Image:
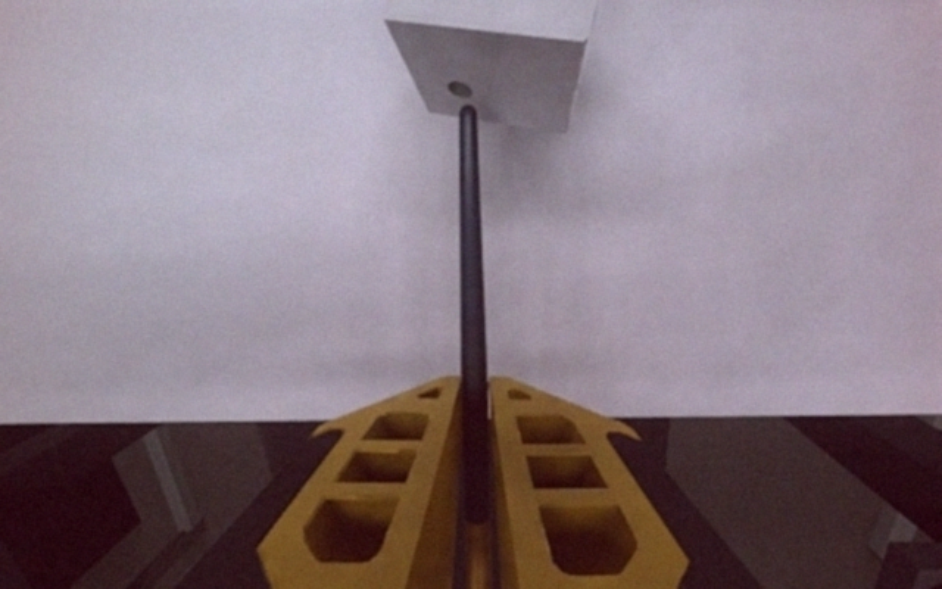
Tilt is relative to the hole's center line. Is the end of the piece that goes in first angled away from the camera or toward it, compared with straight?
toward
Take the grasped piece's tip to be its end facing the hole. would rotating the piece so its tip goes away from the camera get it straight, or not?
yes
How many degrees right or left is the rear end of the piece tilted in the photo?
16° right.
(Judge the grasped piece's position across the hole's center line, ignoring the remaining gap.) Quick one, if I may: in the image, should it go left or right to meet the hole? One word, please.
left
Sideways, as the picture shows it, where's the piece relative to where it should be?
Too far right
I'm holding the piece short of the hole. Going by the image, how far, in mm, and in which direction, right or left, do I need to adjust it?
3 mm, left
